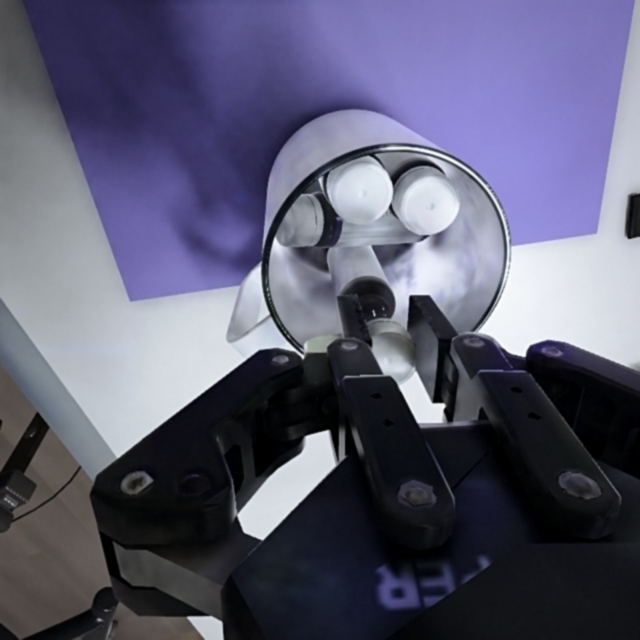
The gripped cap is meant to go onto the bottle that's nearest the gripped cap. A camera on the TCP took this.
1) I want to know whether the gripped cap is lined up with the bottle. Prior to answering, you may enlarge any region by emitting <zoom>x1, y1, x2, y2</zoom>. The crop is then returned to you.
<zoom>300, 270, 430, 400</zoom>
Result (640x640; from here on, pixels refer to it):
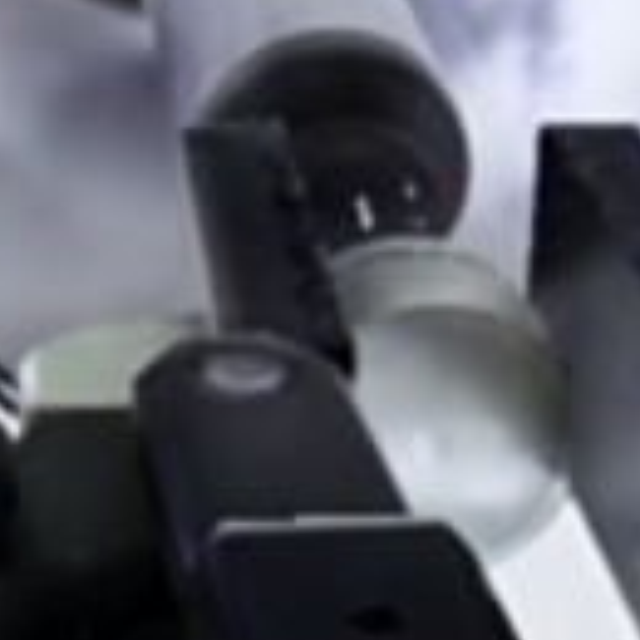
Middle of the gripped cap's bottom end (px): (399, 374)
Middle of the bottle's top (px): (351, 233)
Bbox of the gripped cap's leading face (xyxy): [253, 235, 544, 508]
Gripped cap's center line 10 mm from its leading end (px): (424, 428)
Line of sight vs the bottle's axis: 30°
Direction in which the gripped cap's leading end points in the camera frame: [-0.06, -0.32, 0.95]
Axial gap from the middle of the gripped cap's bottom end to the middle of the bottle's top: 22 mm
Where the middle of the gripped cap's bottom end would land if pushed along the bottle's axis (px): (348, 230)
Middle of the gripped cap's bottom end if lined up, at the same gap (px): (402, 378)

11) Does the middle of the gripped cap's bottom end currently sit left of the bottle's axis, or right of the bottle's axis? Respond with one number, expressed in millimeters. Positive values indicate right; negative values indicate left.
0

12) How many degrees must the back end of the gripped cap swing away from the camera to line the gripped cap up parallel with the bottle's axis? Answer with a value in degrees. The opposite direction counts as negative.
10
